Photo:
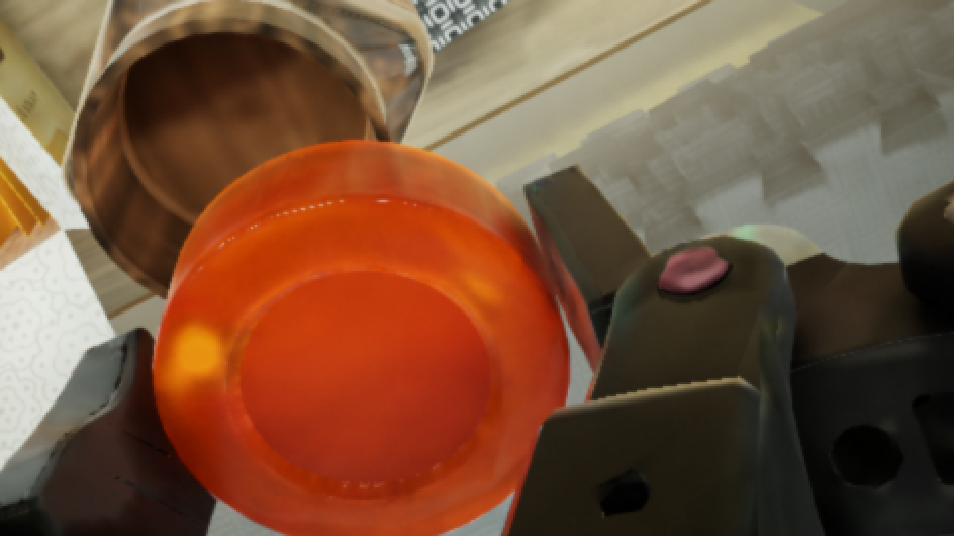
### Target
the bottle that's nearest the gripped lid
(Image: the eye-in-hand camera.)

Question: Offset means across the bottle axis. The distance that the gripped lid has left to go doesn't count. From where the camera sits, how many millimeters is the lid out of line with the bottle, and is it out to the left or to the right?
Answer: 15 mm, to the right
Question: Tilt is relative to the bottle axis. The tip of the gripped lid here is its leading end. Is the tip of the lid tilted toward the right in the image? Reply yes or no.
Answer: yes
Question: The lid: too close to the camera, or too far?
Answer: Too far
